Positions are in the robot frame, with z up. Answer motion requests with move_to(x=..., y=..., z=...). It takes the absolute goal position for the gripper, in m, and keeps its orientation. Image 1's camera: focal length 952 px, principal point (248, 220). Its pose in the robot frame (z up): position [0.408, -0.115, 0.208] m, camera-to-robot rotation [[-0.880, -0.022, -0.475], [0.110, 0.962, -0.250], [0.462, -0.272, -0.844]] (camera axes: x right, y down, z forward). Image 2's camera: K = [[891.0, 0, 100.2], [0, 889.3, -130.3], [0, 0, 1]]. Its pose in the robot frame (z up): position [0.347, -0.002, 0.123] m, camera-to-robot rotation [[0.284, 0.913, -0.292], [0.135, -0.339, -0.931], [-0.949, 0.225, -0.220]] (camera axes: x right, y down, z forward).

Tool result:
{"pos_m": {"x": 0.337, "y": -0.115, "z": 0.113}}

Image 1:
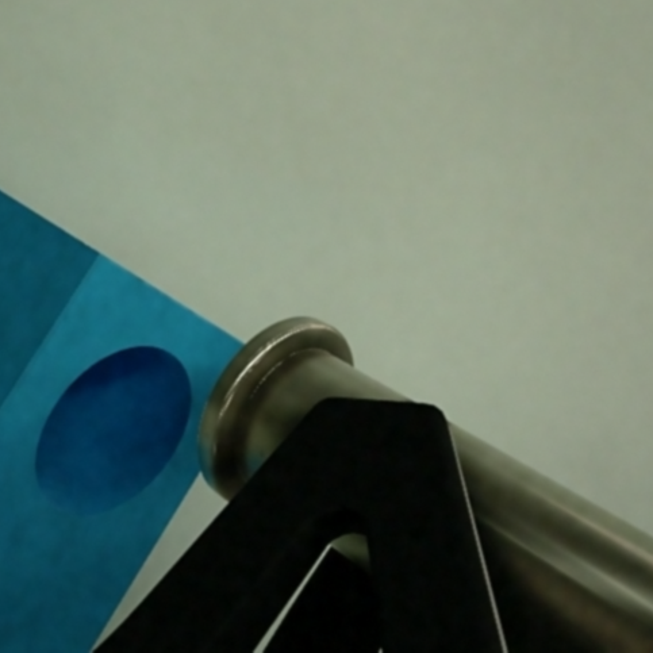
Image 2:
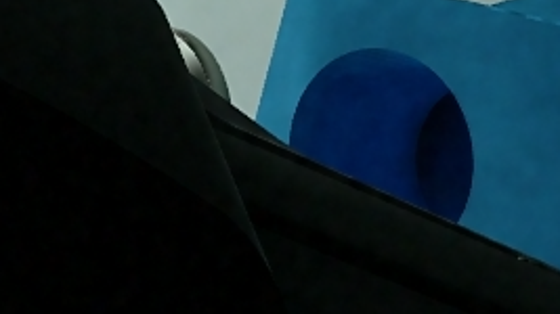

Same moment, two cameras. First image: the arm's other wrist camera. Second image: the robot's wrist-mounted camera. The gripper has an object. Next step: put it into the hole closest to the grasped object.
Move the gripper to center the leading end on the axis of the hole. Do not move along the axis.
move_to(x=0.342, y=-0.101, z=0.105)

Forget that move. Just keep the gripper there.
move_to(x=0.337, y=-0.115, z=0.113)
